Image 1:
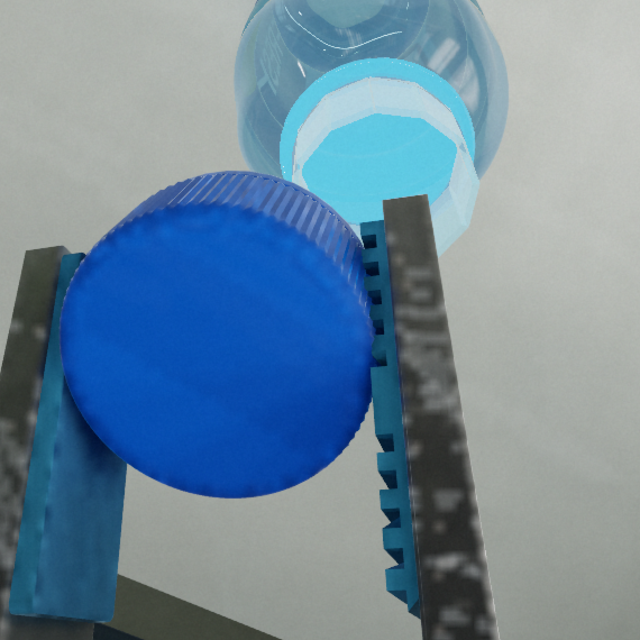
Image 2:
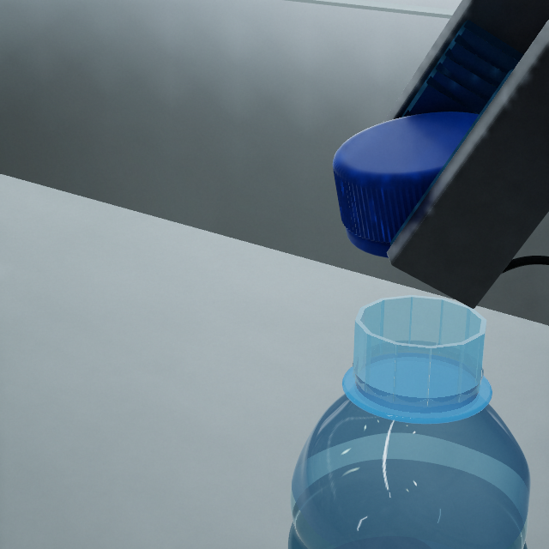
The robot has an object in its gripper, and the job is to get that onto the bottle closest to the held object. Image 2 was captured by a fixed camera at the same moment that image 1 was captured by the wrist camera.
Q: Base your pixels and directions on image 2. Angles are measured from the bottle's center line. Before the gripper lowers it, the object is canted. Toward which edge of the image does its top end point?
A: Left
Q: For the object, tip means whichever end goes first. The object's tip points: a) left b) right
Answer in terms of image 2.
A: b
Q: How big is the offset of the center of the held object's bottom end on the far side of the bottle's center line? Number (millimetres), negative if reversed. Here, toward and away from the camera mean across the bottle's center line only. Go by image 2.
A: -23.7
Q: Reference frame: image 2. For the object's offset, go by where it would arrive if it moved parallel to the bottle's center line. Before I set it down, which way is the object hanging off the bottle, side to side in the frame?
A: Right
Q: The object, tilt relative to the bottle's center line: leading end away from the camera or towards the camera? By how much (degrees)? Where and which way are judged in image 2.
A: Away, 7.1°
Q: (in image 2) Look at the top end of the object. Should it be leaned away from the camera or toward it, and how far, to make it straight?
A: Away from the camera, 7.1 degrees
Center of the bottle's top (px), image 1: (383, 195)
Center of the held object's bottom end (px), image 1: (243, 301)
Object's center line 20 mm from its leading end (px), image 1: (210, 364)
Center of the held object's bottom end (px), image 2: (430, 220)
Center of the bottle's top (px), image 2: (421, 320)
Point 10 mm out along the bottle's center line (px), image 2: (423, 286)
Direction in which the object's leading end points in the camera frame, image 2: [0.20, 0.88, 0.44]
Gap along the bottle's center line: 36.4 mm
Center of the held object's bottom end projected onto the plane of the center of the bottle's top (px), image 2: (421, 357)
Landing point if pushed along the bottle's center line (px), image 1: (259, 194)
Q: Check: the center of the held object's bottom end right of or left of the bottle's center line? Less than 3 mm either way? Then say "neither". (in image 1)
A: Left
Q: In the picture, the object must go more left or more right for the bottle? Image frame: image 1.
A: More right
